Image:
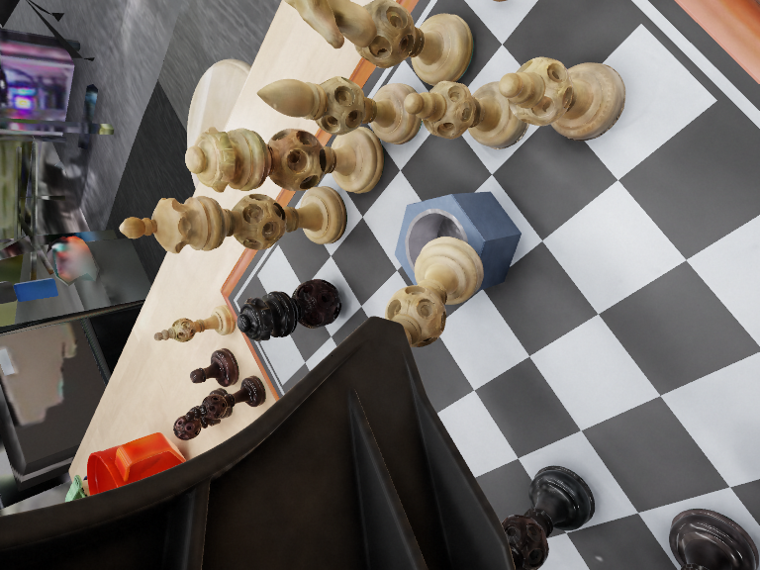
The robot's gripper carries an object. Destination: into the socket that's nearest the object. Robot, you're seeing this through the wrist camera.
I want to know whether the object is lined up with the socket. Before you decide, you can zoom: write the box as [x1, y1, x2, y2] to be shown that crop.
[340, 120, 610, 390]
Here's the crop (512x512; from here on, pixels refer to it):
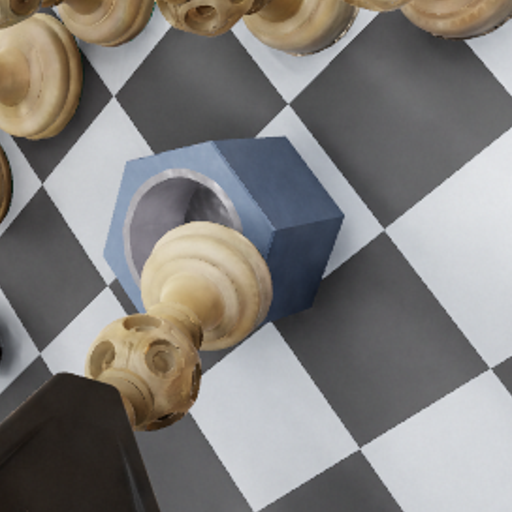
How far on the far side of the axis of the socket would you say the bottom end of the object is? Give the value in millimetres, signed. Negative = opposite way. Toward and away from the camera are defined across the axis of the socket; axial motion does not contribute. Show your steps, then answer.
Leading end at (210, 281), socket at (180, 244)
Gap along the axis ≈ 6.7 mm
Pushed straight in, it lands at (226, 276)
Its miss has a component of 37.5 px nearer to the camera
Scale that way ≈ 3.58 px/mm
Offset = 37.5 / 3.58 = 10.5 mm
=> -10.5
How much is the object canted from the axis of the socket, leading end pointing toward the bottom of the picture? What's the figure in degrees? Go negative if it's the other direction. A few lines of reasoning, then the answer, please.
Leading end at (210, 281)
50 mm back along its center line: (122, 391)
If it were straight, that would be at (55, 322)
The difference has a component of 81.4 px toward the bottom of the picture
At about 5.53 px/mm, that's 81.4 / 5.53 = 14.7 mm
Its rear end leans asin(14.7 / 50) = 17° that way, so its leading end points toward the top of the picture
=> -17
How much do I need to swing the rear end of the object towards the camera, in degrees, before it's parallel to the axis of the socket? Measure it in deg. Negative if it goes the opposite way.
-11
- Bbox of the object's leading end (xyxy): [149, 219, 273, 338]
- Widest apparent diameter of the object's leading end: 131 px
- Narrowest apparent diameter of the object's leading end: 111 px
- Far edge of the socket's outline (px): (130, 256)
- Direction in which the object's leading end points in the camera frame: [0.43, -0.42, 0.80]
